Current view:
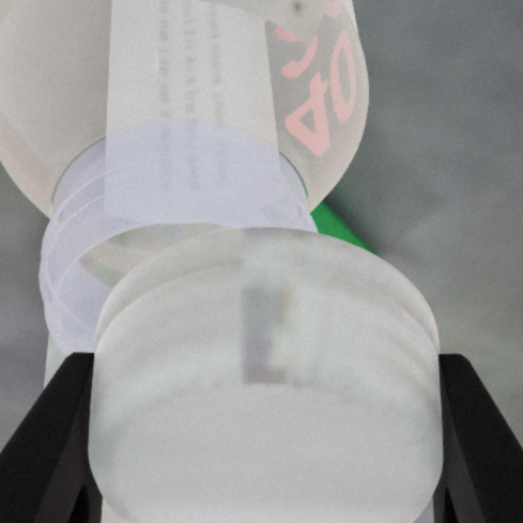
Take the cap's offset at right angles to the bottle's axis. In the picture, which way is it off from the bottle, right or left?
right
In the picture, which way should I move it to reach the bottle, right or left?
left
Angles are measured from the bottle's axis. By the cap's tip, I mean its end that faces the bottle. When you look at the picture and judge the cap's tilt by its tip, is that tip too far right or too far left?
The tip is too far right.
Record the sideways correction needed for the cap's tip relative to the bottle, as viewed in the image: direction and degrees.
Left, 5°
